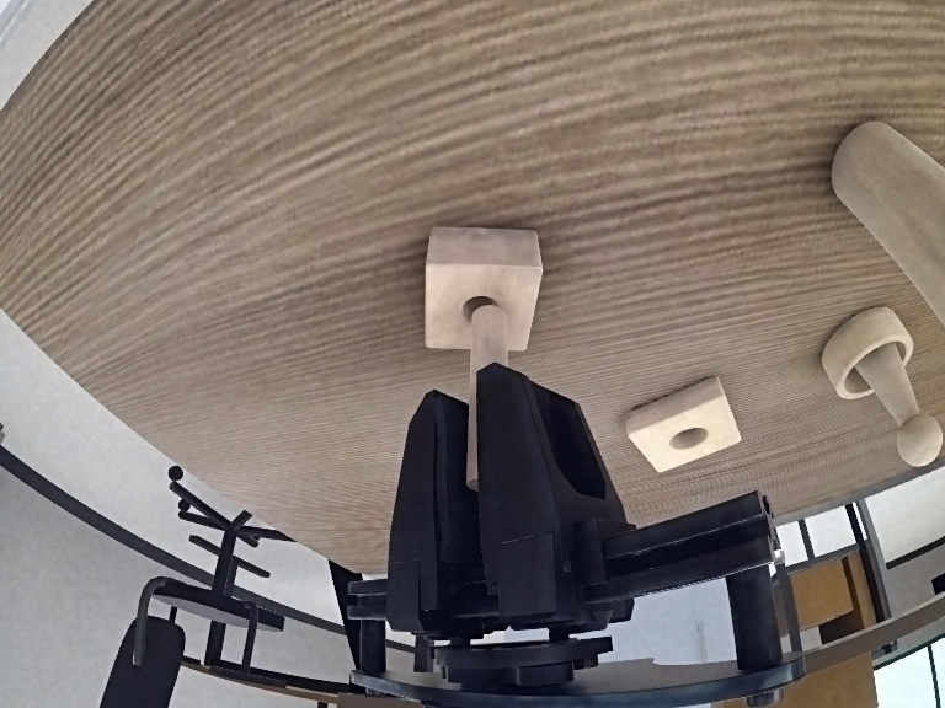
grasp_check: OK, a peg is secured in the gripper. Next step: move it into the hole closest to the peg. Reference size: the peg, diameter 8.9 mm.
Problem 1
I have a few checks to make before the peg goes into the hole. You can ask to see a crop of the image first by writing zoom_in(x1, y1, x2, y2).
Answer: zoom_in(430, 270, 560, 400)
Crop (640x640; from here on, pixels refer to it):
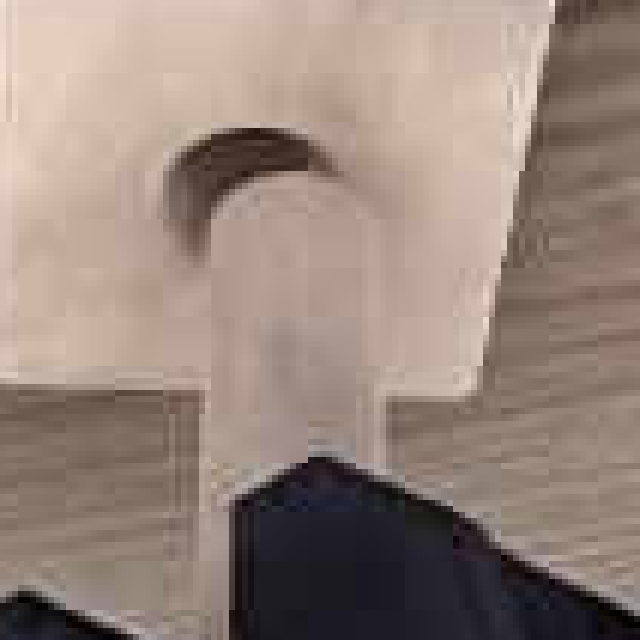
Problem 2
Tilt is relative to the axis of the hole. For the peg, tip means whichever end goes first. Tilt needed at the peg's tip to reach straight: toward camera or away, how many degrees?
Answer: Away, 4°
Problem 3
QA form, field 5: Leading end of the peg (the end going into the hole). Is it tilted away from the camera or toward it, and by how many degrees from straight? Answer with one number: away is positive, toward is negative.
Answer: -4°
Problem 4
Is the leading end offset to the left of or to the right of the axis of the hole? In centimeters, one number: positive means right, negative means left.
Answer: 0.2
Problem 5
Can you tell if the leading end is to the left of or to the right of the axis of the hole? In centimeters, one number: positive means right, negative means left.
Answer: 0.2
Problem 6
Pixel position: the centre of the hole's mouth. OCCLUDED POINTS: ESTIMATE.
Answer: (253, 203)
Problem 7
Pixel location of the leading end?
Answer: (294, 222)
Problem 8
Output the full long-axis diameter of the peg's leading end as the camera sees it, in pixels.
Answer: 170
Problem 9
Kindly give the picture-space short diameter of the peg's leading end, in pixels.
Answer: 115
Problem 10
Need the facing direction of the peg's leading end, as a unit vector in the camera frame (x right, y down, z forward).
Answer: [0.03, -0.79, 0.61]
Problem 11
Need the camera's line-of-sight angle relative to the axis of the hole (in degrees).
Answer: 43
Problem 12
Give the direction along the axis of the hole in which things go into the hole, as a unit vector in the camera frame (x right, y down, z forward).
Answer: [0.01, -0.75, 0.67]
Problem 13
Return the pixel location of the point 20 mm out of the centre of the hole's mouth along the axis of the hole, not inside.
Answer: (253, 496)
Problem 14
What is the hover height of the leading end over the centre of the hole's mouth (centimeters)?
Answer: 0.2
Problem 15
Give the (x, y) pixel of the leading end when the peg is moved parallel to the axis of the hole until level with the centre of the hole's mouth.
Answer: (294, 201)
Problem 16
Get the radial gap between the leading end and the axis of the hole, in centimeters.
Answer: 0.2
